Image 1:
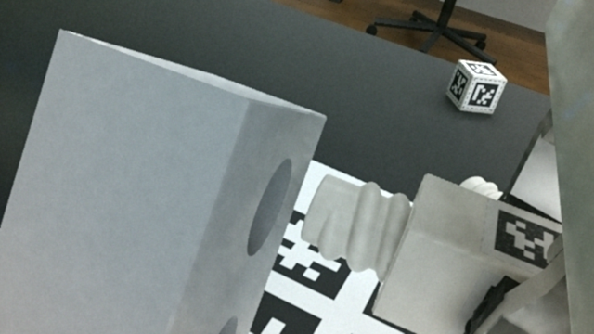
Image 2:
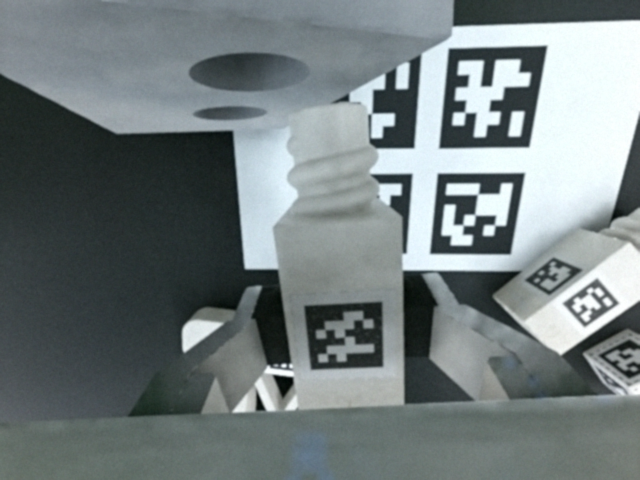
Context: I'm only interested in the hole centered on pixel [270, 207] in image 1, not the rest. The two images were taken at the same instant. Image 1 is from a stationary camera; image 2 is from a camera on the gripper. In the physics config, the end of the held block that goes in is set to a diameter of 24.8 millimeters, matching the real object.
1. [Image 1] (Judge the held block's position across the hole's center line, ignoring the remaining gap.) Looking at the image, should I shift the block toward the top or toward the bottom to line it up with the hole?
Shift it toward the bottom of the image.
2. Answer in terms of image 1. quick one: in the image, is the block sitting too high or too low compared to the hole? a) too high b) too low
a
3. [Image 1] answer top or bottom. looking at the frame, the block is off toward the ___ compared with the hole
top
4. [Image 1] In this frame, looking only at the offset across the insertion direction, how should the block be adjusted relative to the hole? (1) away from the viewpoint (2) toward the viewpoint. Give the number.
2
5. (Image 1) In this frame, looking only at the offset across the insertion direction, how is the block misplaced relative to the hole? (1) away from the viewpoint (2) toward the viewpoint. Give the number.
1
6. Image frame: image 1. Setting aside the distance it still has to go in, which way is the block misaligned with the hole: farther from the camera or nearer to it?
Farther
